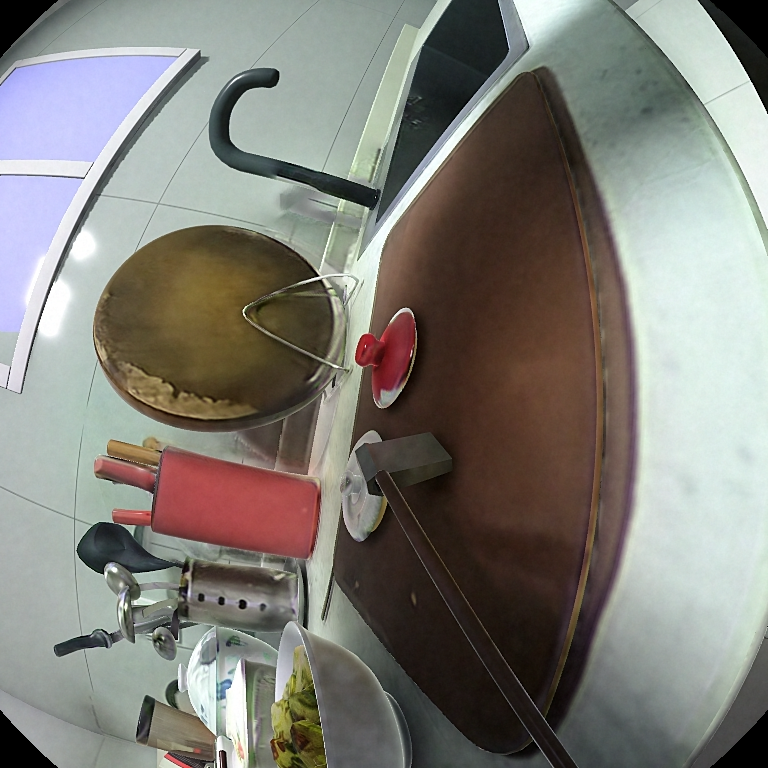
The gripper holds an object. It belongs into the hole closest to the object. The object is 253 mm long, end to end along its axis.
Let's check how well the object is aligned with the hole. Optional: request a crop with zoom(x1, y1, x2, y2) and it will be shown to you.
zoom(340, 430, 440, 530)
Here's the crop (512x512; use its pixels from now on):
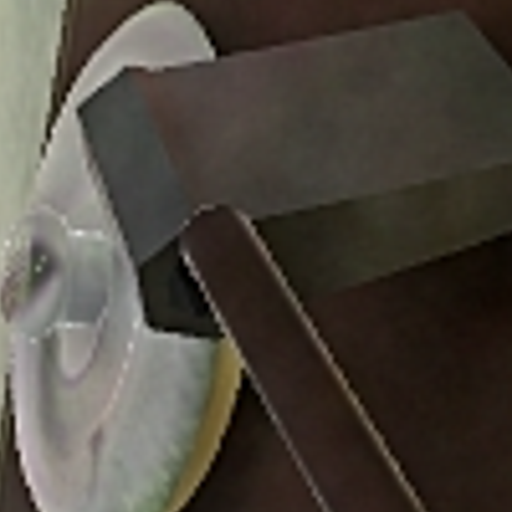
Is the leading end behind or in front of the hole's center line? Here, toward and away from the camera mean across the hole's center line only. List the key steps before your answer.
Leading end at [208, 223], hole at [207, 282]
Gap along the axis ≈ 1.6 mm
Pushed straight in, it lands at [203, 213]
Its miss has a component of 64.6 px toward the viewer
Scale that way ≈ 8.75 px/mm
Offset = 64.6 / 8.75 = 7.4 mm
=> in front
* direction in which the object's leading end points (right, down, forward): [-0.30, -0.31, 0.90]
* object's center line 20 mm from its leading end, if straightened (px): [269, 357]
